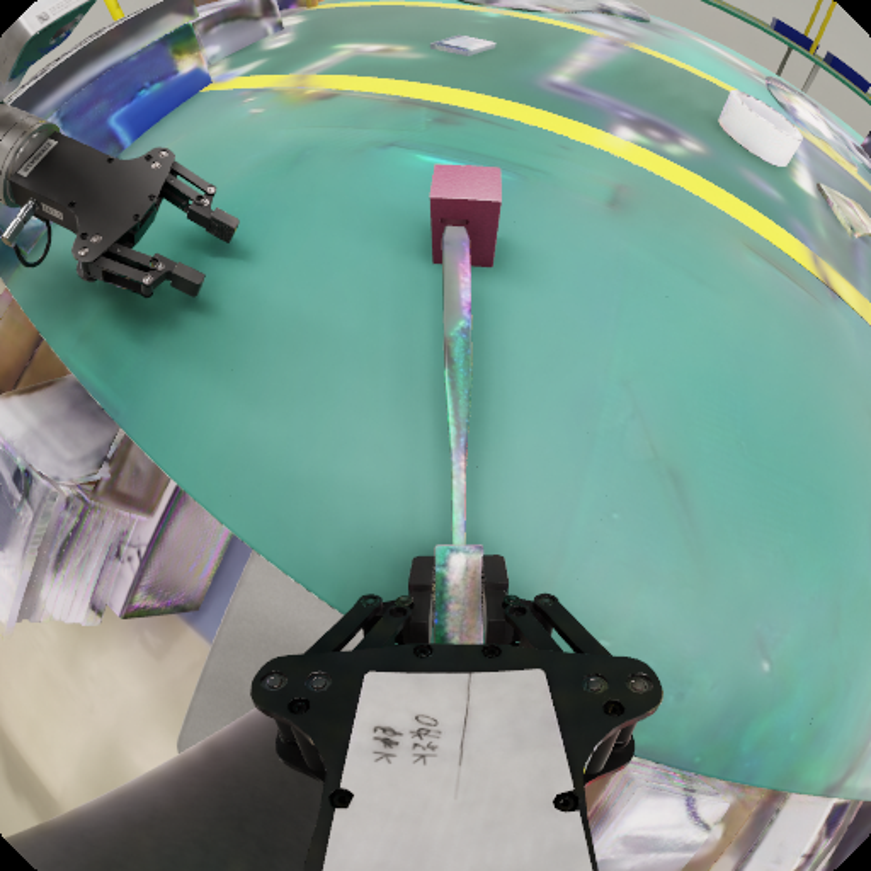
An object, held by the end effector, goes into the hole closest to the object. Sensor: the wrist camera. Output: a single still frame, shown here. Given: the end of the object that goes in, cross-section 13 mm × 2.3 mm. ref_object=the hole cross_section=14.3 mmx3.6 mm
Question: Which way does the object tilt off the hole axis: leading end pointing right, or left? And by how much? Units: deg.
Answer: 5 deg left
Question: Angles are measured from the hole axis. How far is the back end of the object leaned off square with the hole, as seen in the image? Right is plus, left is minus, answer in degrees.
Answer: 5°
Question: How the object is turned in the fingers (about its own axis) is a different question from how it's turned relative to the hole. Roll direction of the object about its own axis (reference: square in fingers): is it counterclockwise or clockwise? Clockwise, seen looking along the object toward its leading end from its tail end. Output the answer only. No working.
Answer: Clockwise
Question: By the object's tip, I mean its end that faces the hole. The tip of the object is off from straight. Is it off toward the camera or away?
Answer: toward
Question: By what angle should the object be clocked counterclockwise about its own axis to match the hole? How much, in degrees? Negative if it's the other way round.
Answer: 7
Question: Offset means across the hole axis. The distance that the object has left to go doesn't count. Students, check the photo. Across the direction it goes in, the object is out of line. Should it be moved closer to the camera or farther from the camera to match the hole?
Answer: Farther
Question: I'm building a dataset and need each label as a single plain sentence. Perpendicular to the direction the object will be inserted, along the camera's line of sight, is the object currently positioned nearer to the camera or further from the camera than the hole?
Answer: It is positioned nearer to the camera.
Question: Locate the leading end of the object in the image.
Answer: (455, 227)
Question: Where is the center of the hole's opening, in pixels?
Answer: (454, 221)
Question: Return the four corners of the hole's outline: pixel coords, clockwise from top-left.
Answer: (439, 218), (468, 219), (468, 224), (439, 223)
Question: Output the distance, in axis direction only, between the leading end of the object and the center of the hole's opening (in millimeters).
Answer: 7
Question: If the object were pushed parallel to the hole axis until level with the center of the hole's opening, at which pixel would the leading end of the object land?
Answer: (456, 218)
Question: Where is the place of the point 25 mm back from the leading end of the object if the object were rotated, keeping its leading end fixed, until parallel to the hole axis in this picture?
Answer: (452, 264)
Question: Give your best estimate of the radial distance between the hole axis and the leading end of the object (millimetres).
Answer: 2
